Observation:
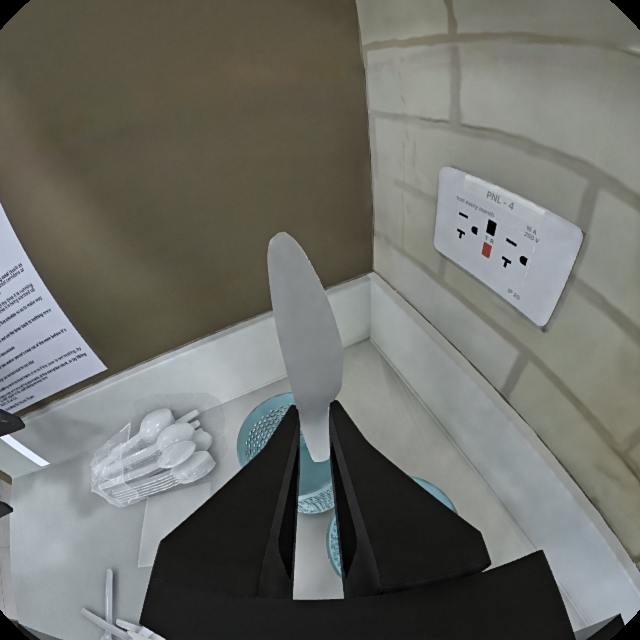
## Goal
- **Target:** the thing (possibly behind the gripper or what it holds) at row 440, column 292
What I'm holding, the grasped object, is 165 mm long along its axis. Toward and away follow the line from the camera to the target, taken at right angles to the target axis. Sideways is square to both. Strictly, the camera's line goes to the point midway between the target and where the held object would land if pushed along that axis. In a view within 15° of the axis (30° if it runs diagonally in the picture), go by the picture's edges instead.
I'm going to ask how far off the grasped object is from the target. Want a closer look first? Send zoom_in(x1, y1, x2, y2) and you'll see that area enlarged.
zoom_in(150, 300, 490, 640)
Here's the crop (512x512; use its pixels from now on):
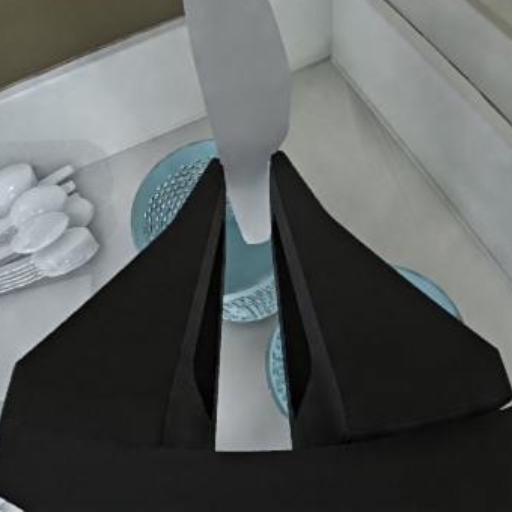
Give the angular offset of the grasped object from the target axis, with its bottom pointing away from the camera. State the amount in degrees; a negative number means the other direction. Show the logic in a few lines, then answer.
Bottom at (257, 241)
50 mm back along its center line: (254, 208)
If it were straight, that would be at (241, 192)
The difference has a component of 19.2 px towards the camera
At about 2.71 px/mm, that's 19.2 / 2.71 = 7.1 mm
Its tail end leans asin(7.1 / 50) = 8° that way, so its bottom points away from the camera
Final answer: 8
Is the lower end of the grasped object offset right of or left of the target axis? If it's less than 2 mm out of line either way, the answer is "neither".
Right
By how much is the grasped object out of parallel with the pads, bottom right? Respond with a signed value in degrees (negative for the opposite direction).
2
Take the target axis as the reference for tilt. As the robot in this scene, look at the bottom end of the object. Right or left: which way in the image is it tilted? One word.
left
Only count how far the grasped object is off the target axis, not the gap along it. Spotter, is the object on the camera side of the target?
Yes
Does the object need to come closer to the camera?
No.
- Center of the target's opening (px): (214, 211)
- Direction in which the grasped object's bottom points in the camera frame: [0.03, 0.63, 0.77]
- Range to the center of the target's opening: 23.7 cm
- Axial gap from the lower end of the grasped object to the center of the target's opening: 27.8 mm
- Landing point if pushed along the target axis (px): (264, 259)
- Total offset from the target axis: 37.3 mm
